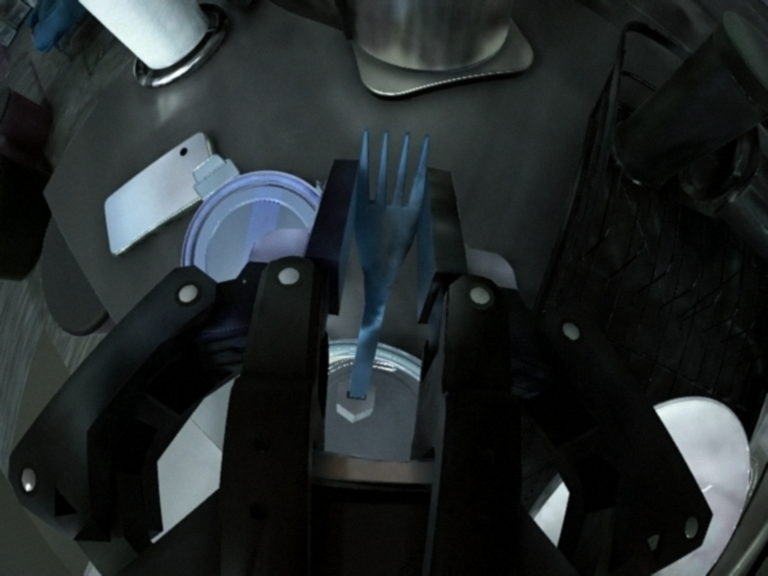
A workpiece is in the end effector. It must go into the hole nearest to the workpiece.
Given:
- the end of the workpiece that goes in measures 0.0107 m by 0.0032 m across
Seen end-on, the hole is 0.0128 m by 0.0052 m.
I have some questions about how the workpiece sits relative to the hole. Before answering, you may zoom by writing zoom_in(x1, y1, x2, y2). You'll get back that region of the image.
zoom_in(320, 330, 420, 430)
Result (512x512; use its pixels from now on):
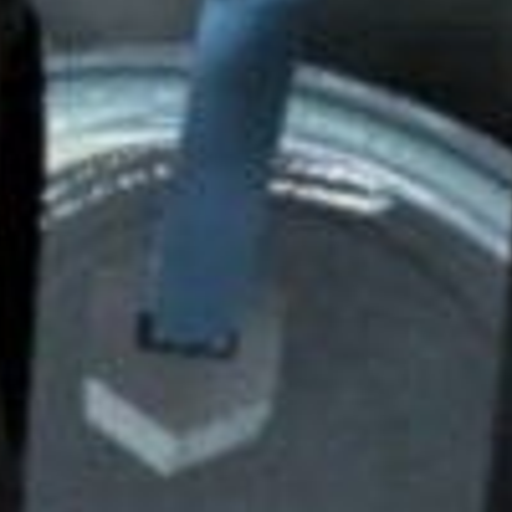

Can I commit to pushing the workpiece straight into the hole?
No. Tilt the workpiece's tail end 10 degrees toward the bottom of the picture, pivoting on its leading end. Turn it 3 degrees clockwise, as seen from its tail end. Move the workpiece 4 mm toward the top of the picture. Then push it straight in.

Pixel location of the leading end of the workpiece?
[191, 338]

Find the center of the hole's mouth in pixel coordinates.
[187, 333]

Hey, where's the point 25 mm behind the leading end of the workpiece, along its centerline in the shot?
[204, 253]

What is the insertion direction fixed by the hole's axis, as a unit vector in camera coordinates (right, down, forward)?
[-0.12, 0.49, 0.86]

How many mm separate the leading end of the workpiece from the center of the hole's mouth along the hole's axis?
Hard to tell from nearly end-on: about 0 to 23 mm. A look from the side would help.

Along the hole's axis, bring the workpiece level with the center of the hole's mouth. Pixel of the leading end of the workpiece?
[185, 361]

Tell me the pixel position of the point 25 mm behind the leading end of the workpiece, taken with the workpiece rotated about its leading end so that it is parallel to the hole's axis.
[203, 289]
